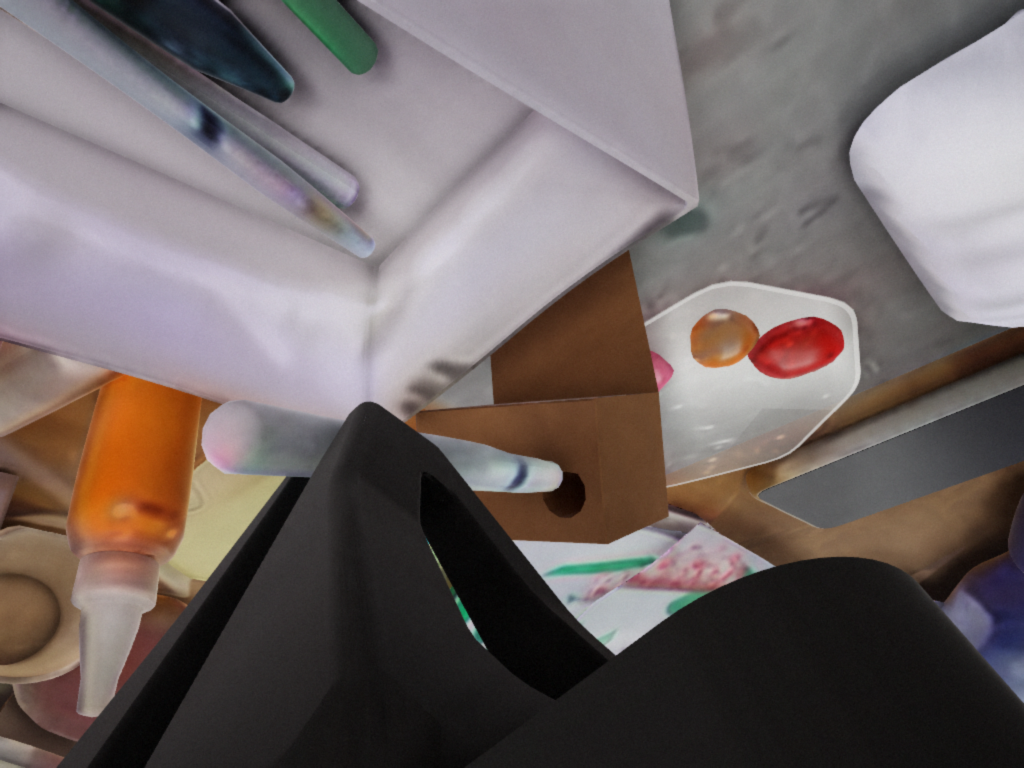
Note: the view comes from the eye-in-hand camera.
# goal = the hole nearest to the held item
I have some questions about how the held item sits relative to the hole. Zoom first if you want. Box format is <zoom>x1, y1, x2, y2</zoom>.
<zoom>450, 380, 610, 540</zoom>
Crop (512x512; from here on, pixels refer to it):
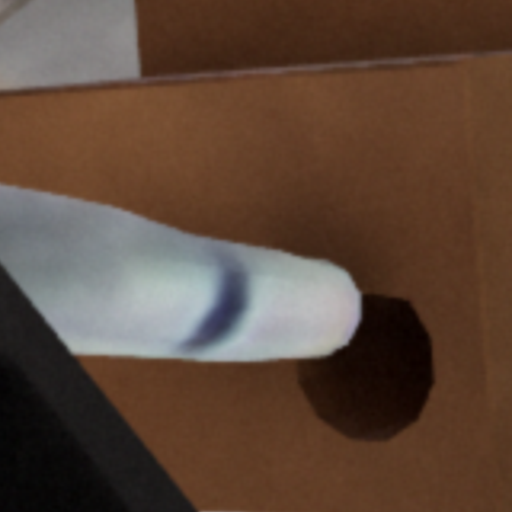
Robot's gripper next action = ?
Swing the held item's rear end 7.2 deg toward the bottom of the picture and 11.6 deg to the far side, pivoting on its leading end. Move the held item 4.1 mm toward the bottom of the picture. Then slide it straight in.
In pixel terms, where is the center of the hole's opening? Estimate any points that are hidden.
(362, 359)
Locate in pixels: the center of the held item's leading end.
(324, 308)
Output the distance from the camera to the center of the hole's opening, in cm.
17.5 cm
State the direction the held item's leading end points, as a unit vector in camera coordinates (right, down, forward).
[0.40, 0.15, 0.90]
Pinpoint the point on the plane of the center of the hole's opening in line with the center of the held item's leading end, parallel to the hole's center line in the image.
(336, 305)
